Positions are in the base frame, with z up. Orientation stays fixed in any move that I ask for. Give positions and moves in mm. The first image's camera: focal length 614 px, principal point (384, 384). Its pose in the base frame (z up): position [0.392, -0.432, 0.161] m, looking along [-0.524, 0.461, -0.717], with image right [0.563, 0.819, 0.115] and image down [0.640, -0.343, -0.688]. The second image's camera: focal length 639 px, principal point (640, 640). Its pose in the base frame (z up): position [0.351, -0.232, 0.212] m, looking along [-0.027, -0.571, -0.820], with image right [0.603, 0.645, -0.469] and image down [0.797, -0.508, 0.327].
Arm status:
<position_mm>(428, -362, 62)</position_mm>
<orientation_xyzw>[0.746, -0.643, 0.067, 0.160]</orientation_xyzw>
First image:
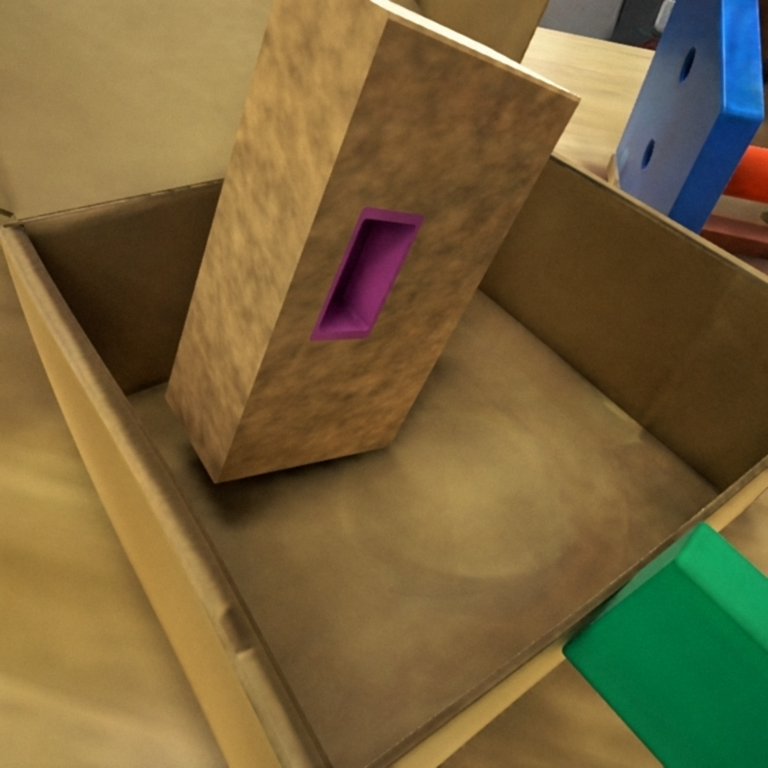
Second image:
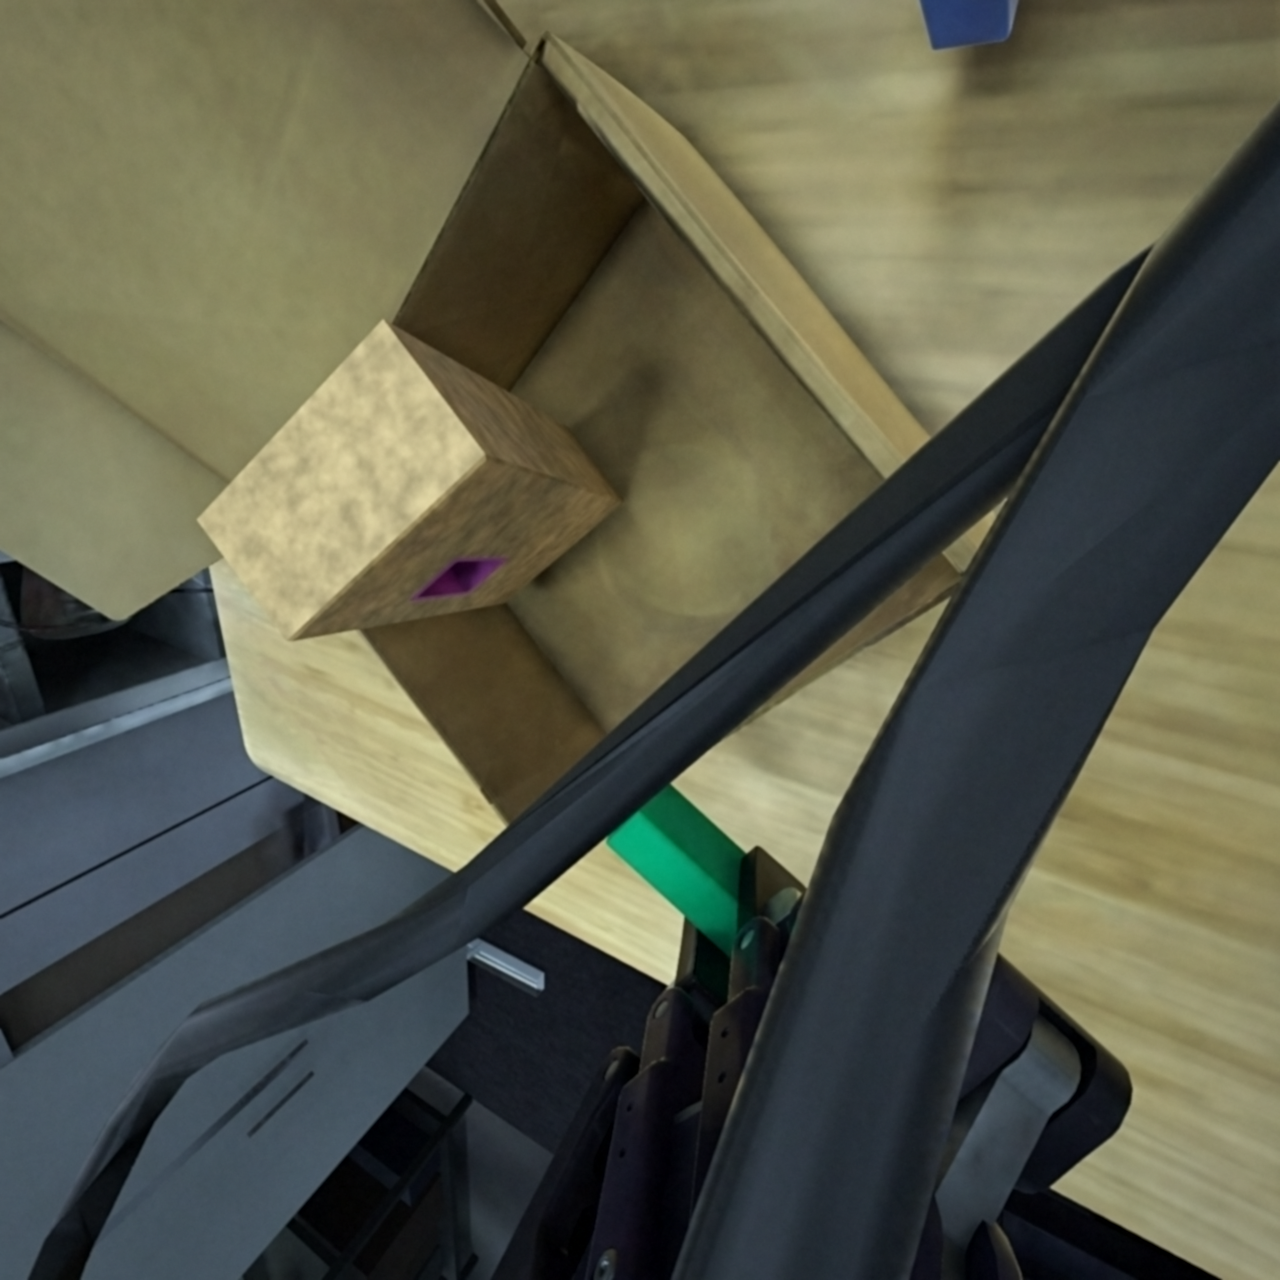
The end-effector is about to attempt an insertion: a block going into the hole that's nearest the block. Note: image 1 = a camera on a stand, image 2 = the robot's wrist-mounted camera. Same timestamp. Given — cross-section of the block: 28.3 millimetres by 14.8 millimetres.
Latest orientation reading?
[0.746, -0.643, 0.067, 0.160]
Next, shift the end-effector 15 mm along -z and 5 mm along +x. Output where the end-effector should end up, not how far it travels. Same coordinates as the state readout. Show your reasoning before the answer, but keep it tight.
Now at (428, -362, 62)
Move by (5, 0, -15)
x: 428 + 5 = 433
y: -362 + 0 = -362
z: 62 - 15 = 47
=> (433, -362, 47)
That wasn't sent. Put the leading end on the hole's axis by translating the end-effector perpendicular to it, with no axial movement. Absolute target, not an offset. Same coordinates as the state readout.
(428, -358, 65)
